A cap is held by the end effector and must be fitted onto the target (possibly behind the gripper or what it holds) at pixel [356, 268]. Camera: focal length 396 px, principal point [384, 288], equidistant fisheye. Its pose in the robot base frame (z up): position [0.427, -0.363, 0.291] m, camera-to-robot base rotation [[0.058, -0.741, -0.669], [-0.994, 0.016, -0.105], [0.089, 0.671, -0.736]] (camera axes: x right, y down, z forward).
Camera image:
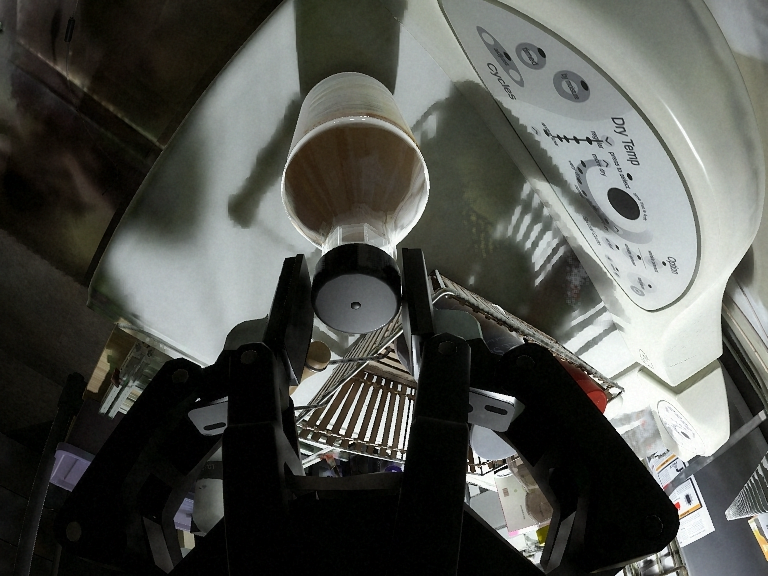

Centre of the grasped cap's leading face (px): [356, 278]
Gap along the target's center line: 3.2 mm
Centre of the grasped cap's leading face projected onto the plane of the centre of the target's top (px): [356, 272]
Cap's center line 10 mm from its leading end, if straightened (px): [358, 299]
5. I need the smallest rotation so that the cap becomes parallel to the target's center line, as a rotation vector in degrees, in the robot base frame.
[5, -1, 0]
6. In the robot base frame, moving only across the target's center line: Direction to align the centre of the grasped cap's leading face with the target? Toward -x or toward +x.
+x
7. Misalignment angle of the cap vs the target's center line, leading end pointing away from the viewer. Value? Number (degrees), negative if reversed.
1.2
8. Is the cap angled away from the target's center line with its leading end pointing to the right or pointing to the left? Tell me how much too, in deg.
Right, 4.7 degrees
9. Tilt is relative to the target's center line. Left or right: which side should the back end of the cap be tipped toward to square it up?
Right
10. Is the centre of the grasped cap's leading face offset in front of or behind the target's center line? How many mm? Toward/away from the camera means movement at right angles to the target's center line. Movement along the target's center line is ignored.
Behind, 2.1 mm
